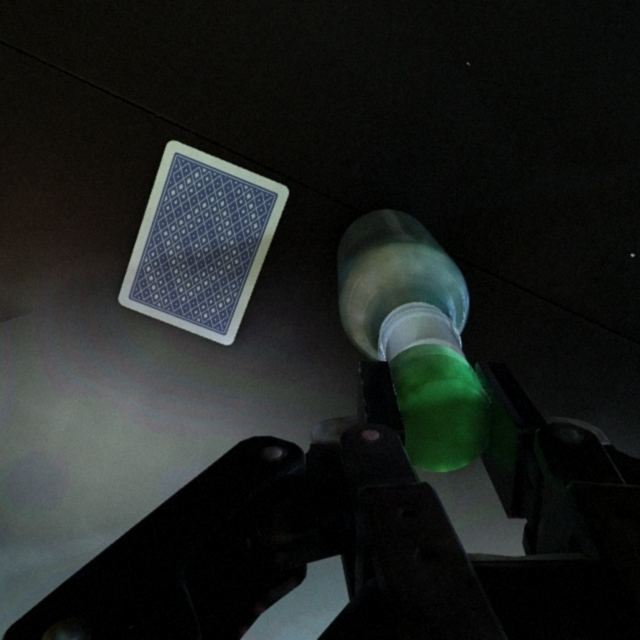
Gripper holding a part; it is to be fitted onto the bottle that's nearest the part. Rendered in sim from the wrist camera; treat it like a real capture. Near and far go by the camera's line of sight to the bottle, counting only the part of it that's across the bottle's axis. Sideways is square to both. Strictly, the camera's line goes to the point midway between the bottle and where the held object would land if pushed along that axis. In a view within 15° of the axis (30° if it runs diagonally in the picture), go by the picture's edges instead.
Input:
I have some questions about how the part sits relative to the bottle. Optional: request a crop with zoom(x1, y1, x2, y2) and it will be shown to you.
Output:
zoom(350, 310, 500, 460)
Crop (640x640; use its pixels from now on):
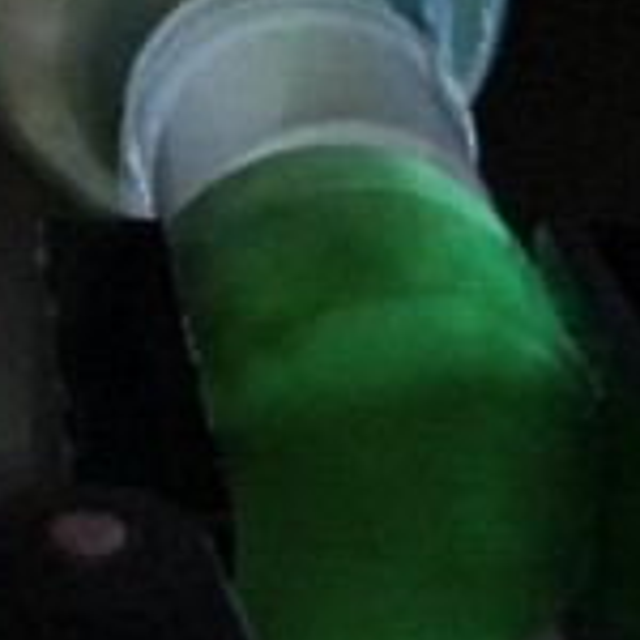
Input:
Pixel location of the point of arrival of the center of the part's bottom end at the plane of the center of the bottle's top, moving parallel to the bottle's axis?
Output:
(324, 321)
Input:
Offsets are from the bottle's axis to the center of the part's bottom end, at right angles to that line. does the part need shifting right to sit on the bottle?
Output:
yes
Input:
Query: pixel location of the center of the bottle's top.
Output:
(341, 278)
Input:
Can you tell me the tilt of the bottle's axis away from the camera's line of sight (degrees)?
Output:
23 degrees
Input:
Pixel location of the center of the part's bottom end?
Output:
(326, 328)
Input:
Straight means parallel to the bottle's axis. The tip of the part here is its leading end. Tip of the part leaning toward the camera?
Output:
Yes
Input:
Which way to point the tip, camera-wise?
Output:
Away from the camera.
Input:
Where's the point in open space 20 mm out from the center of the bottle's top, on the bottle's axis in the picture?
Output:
(391, 412)
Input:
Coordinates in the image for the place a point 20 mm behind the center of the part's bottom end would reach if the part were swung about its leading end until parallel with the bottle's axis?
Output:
(374, 468)
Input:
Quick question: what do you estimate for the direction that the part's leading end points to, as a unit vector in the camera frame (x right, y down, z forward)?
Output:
[-0.01, -0.33, 0.94]
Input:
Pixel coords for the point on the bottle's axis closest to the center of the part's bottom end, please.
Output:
(343, 284)
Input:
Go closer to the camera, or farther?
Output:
Closer.
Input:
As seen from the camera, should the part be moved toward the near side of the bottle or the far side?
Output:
near
